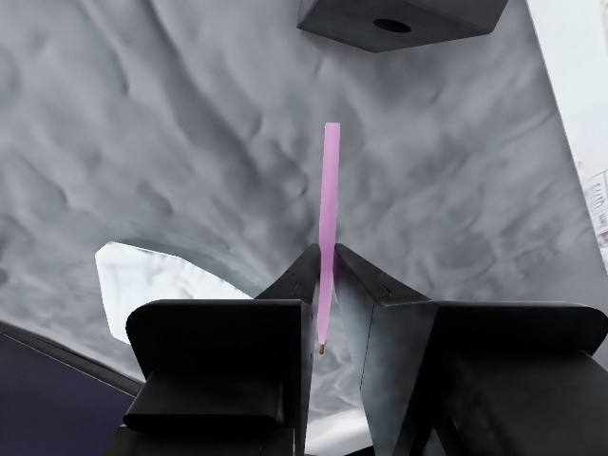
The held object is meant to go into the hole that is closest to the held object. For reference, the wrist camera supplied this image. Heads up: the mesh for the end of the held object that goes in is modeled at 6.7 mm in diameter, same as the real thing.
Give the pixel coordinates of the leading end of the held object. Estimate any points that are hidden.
(332, 122)
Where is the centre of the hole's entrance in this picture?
(391, 26)
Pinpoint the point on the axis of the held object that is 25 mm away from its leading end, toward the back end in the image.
(329, 190)
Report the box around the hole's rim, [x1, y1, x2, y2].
[372, 18, 411, 32]
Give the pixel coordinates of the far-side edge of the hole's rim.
(389, 31)
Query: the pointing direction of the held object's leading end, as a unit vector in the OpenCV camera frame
[0.00, -0.91, -0.41]
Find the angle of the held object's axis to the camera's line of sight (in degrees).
90 degrees
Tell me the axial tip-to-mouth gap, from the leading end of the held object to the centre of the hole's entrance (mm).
30 mm
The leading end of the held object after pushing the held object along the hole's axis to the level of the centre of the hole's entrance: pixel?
(361, 16)
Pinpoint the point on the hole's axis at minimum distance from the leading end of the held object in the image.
(358, 129)
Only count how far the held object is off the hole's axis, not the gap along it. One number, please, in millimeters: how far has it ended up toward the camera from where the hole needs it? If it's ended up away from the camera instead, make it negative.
+2 mm
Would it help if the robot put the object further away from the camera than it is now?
Yes
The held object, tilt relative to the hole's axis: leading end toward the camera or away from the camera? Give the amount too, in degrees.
away, 6 degrees
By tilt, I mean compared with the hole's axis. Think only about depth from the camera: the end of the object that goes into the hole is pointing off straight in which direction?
Away from the camera
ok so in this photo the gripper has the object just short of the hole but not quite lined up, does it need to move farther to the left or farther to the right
farther to the right
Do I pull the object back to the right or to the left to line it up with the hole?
right
